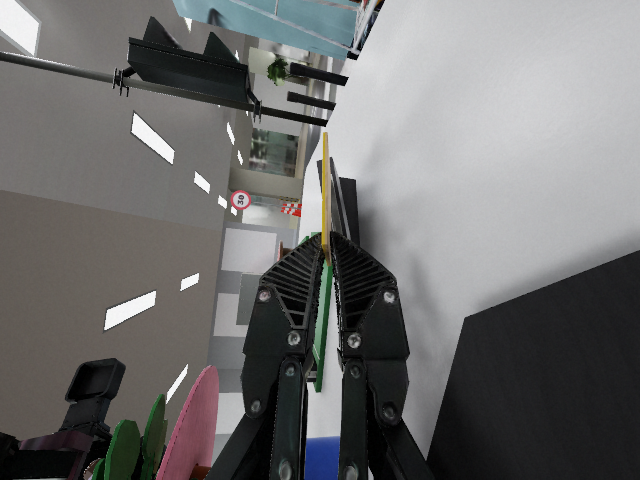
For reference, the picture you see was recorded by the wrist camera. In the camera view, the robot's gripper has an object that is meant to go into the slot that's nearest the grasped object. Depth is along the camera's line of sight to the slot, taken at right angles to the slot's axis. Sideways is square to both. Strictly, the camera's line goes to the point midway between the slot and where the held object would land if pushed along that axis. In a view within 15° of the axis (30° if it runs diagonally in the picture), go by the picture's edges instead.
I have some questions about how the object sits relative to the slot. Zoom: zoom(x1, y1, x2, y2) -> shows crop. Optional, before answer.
zoom(250, 150, 410, 310)
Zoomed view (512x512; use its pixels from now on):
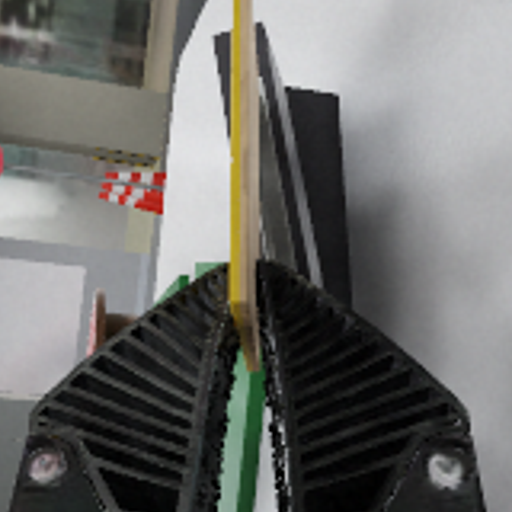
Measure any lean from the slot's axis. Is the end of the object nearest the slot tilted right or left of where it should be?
left
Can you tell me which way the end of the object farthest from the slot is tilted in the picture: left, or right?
Right
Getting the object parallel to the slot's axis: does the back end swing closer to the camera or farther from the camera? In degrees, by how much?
farther, 4.8°
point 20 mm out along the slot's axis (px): (256, 188)
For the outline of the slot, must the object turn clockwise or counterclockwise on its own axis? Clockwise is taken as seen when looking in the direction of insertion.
counterclockwise
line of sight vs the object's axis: 24.2°
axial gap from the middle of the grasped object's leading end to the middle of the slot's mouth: 4.3 mm
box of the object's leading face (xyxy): [246, 92, 260, 372]
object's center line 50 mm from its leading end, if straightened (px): (189, 108)
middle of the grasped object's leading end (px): (253, 223)
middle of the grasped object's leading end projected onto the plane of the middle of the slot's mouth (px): (257, 230)
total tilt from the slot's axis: 10.3°
